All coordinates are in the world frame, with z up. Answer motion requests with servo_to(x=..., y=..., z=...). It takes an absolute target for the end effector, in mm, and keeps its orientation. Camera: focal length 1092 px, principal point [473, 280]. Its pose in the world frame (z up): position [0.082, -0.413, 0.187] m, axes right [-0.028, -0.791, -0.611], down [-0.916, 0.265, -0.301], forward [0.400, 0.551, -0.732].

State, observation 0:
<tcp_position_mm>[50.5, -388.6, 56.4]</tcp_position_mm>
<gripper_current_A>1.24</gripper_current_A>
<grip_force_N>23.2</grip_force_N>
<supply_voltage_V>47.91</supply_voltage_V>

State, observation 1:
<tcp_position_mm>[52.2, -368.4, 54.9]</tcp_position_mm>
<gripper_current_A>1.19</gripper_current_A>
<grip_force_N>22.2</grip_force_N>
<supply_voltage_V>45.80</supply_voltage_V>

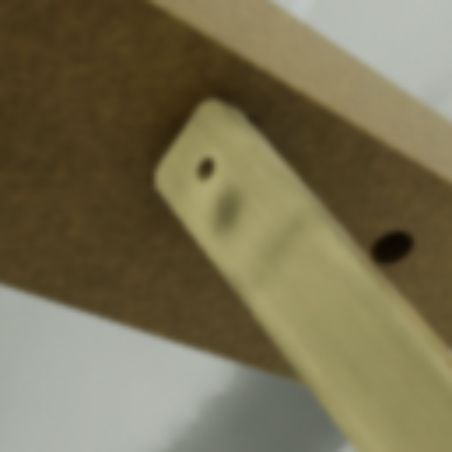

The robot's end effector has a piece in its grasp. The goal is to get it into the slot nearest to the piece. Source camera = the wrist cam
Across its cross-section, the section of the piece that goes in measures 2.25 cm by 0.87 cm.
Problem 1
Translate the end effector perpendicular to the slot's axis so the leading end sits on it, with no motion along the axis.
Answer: servo_to(x=51.0, y=-365.9, z=49.5)
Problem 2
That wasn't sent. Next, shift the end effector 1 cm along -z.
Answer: servo_to(x=52.2, y=-368.4, z=44.9)
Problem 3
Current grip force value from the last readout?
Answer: 22.2 N
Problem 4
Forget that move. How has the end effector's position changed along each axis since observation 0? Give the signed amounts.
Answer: [1.7, 20.2, -1.5]
